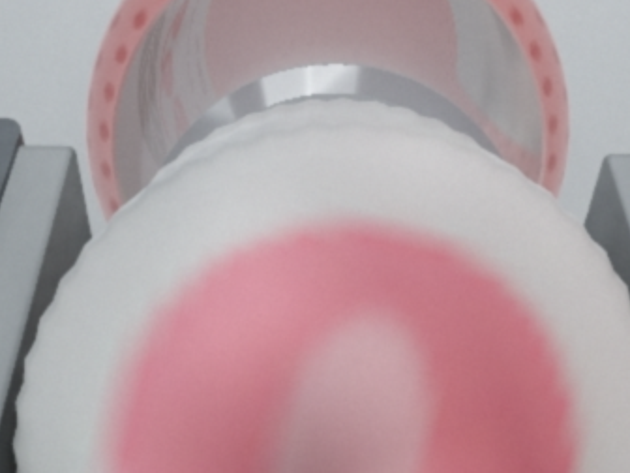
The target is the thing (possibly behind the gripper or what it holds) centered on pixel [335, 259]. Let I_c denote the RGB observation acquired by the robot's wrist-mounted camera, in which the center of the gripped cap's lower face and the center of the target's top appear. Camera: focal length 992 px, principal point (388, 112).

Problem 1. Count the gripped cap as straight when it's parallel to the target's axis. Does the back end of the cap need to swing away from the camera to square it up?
Yes
